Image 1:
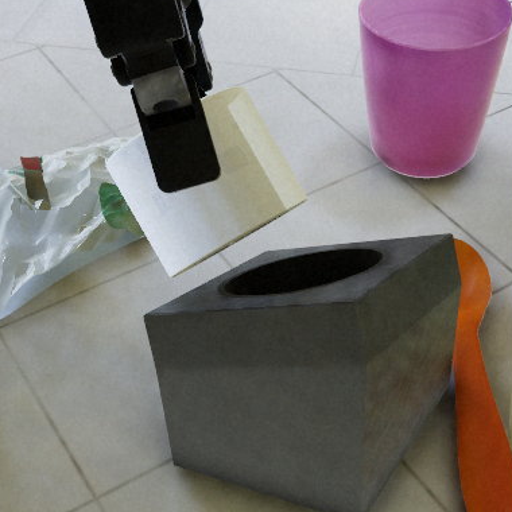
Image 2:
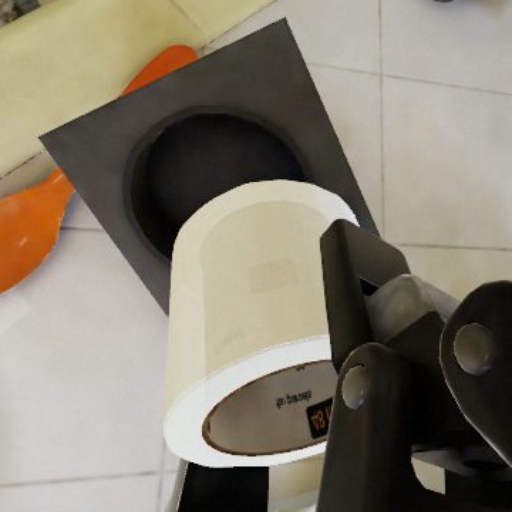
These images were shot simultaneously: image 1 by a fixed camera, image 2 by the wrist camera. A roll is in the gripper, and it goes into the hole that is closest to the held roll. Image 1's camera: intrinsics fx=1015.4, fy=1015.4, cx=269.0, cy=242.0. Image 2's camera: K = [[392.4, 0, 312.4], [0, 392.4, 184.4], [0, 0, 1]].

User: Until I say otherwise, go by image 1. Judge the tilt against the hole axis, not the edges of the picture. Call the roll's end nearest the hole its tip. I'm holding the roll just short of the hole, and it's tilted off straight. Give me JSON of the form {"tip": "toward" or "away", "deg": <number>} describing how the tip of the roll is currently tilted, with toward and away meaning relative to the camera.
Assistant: {"tip": "toward", "deg": 10}

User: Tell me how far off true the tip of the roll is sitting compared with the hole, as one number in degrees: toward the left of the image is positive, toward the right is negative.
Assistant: -18°

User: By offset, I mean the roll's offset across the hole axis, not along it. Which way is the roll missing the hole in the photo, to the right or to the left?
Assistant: It's missing it to the left.

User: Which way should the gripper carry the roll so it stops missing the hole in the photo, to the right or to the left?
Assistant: It should carry it to the right.
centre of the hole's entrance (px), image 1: (303, 270)
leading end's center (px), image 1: (239, 239)
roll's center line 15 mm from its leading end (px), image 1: (219, 203)
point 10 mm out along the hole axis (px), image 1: (297, 244)
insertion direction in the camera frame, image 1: [0.21, 0.96, 0.17]
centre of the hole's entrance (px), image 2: (220, 200)
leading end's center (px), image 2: (270, 252)
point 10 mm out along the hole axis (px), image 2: (216, 212)
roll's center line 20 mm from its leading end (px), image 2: (280, 306)
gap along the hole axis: 16.6 mm
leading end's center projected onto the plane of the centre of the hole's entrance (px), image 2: (271, 229)
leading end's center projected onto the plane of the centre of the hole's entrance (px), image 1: (249, 282)

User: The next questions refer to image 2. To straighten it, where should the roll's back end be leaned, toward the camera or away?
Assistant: It should be leaned toward the camera.

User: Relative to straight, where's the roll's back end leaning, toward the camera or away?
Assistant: It's leaning away from the camera.
